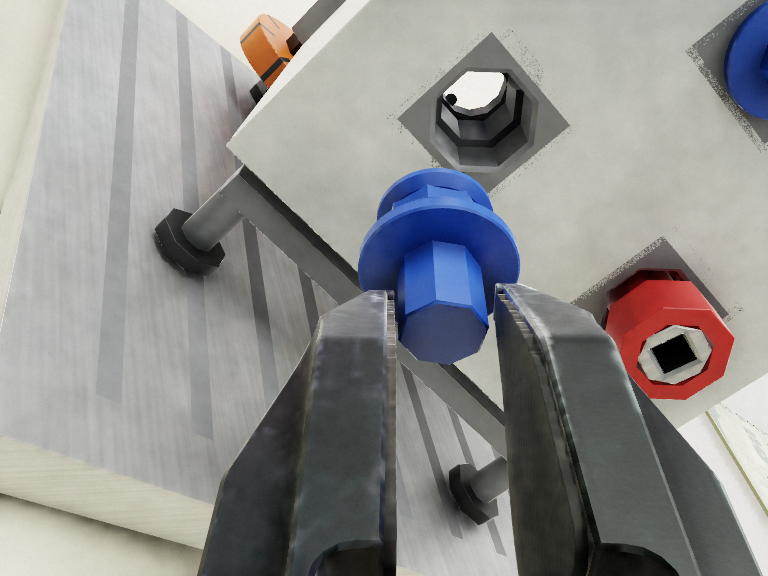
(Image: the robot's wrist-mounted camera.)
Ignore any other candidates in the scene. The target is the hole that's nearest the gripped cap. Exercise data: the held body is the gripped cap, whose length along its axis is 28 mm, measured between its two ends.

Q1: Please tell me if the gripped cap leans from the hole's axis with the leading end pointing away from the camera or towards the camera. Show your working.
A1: If it were straight, the gripped cap would be seen about 22° from end-on
It's seen about 35° from end-on
Its back end leans 35 - 22 = 13° away from the camera, so its leading end points towards the camera
So: towards
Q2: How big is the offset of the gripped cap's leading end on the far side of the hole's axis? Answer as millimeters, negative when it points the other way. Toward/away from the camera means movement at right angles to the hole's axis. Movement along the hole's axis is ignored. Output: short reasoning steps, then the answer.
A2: Leading end at (434, 210), hole at (484, 121)
Gap along the axis ≈ 36.4 mm
Pushed straight in, it lands at (430, 142)
Its miss has a component of 11.0 px away from the camera
Scale that way ≈ 4.93 px/mm
Offset = 11.0 / 4.93 = 2.2 mm
So: 2.2
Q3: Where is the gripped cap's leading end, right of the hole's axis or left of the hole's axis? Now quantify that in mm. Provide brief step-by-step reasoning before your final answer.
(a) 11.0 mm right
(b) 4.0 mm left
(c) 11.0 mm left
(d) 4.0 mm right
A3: Leading end at (434, 210), hole at (484, 121)
Gap along the axis ≈ 36.4 mm
Pushed straight in, it lands at (430, 142)
Its miss has a component of 56.0 px left
Scale that way ≈ 5.09 px/mm
Offset = 56.0 / 5.09 = 11.0 mm
So: c
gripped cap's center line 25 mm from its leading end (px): (442, 319)
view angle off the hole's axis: 16°
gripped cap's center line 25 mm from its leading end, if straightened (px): (437, 283)
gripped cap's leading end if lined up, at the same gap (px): (502, 184)
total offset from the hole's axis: 11.2 mm
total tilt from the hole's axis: 13°
